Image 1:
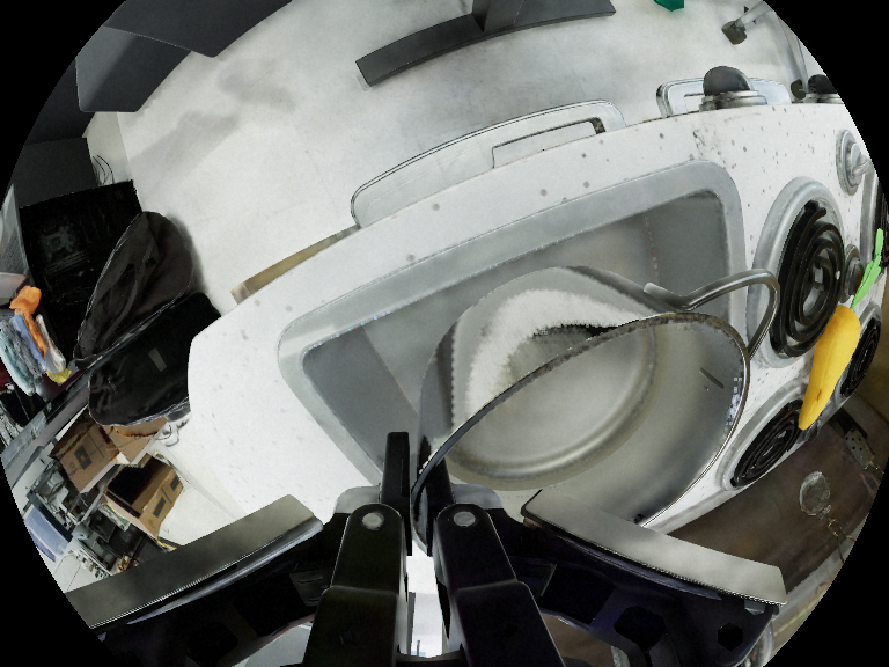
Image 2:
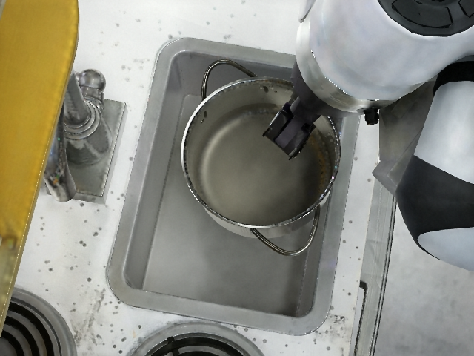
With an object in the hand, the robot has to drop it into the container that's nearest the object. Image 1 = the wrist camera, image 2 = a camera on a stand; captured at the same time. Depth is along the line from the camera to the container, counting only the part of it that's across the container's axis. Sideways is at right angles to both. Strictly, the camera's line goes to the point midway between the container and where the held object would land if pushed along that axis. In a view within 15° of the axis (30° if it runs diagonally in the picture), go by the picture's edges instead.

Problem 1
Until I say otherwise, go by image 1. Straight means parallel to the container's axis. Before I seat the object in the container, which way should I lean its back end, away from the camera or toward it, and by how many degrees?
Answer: Toward the camera, by 4 degrees.

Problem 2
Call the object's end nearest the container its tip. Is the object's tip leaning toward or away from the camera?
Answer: It's leaning toward the camera.

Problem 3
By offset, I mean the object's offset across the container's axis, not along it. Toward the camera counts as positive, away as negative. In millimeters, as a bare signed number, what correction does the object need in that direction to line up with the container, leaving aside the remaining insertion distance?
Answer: -20.1

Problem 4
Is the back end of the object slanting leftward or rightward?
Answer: It slants rightward.

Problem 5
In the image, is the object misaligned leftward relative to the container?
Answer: Yes

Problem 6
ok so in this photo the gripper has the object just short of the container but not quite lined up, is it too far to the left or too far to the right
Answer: too far to the left

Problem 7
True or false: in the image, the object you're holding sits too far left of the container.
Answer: True
